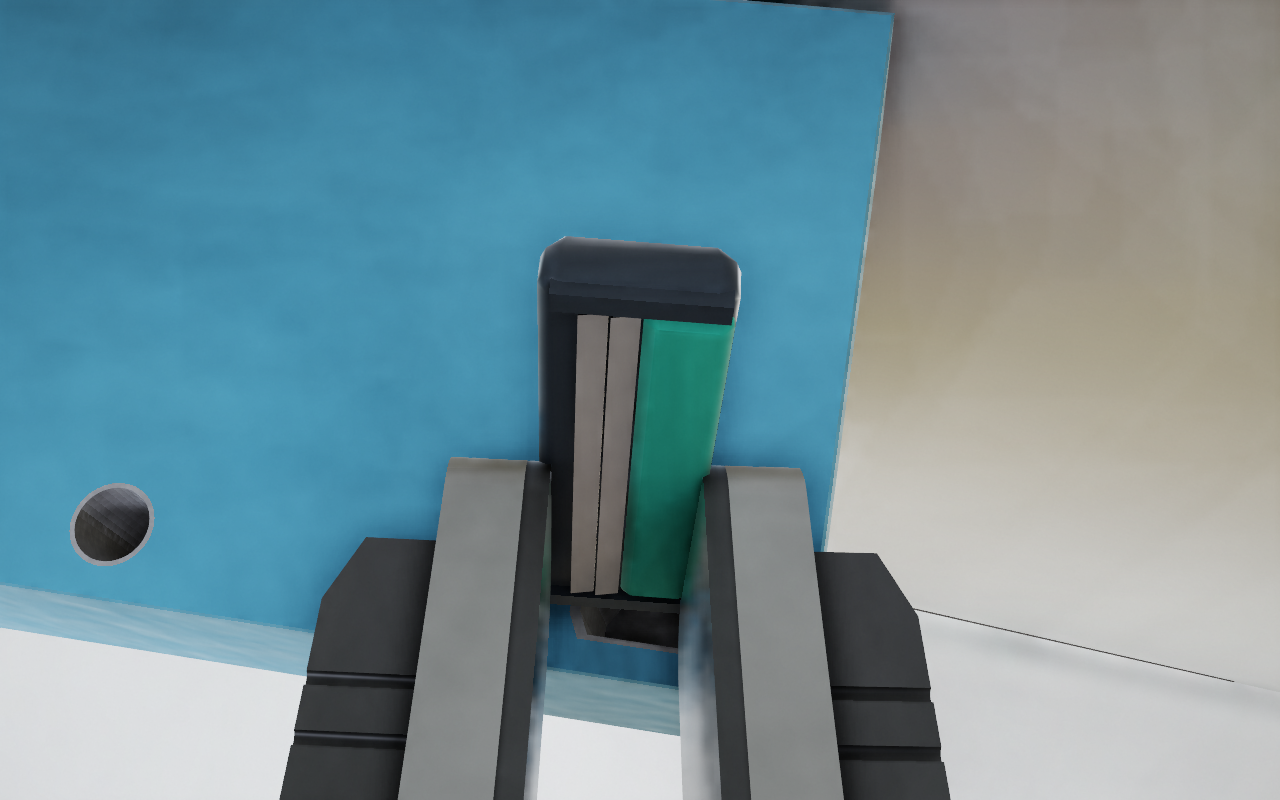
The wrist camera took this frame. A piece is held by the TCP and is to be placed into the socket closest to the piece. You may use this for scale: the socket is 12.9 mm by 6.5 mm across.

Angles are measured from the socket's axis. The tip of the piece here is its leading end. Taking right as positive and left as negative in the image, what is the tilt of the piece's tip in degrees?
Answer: -11.1°
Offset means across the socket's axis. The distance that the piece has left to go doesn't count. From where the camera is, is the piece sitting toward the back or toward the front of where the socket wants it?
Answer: back
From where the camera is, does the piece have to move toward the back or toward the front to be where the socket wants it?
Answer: front
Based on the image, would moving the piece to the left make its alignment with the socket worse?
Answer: Yes
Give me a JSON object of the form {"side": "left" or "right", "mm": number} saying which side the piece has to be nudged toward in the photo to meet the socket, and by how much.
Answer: {"side": "right", "mm": 3}
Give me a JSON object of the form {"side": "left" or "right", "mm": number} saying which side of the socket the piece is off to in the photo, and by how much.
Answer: {"side": "left", "mm": 3}
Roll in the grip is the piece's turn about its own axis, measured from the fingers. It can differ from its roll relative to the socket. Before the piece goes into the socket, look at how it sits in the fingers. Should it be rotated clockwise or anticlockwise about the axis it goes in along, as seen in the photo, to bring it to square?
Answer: It should be rotated anticlockwise.
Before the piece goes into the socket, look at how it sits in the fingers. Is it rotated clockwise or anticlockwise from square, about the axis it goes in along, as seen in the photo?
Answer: It's rotated clockwise from square.
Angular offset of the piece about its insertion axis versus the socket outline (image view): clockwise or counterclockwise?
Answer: counterclockwise
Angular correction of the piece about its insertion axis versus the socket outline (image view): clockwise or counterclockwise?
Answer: clockwise
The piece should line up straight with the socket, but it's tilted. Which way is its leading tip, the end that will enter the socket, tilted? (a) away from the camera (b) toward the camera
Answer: b
